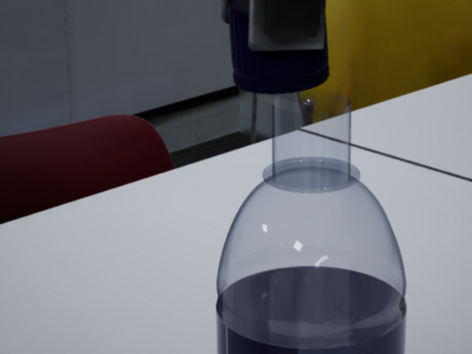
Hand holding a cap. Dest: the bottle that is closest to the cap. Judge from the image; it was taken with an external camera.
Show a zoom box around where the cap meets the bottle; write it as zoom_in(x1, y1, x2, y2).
zoom_in(150, 0, 410, 260)
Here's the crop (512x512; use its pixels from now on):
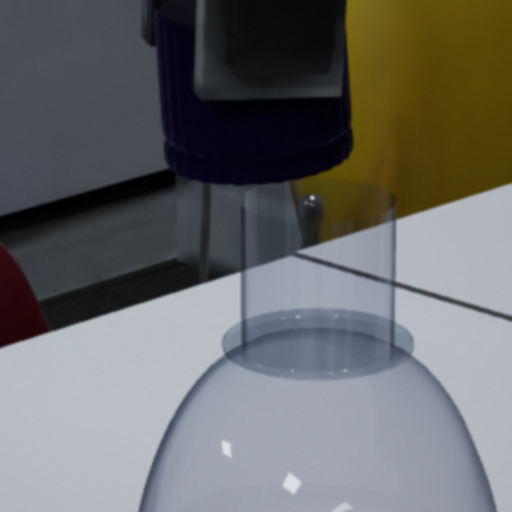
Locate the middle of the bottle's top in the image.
[317, 338]
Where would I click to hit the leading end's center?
[259, 156]
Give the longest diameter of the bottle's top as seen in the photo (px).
189
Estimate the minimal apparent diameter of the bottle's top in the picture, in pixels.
64
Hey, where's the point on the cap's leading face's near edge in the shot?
[258, 187]
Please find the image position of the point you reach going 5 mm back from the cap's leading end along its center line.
[257, 126]
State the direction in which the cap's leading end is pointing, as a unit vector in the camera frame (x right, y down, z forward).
[0.08, 0.92, 0.38]
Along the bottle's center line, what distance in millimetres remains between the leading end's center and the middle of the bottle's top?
31 mm
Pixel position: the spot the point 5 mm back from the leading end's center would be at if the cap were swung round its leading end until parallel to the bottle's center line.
[259, 125]
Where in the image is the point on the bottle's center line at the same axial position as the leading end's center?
[318, 156]
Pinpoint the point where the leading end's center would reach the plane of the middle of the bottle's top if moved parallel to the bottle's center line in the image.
[260, 337]
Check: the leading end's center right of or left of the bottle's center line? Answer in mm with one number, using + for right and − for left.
-9
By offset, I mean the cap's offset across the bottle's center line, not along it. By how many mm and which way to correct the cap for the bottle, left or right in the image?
9 mm right
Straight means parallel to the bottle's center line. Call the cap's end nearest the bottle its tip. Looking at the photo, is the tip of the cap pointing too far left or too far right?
It's pointing too far right.
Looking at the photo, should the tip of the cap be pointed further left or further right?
It should be pointed further left.
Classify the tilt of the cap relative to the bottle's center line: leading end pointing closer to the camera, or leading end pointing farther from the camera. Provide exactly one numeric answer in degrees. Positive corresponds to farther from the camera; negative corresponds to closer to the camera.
+2.6
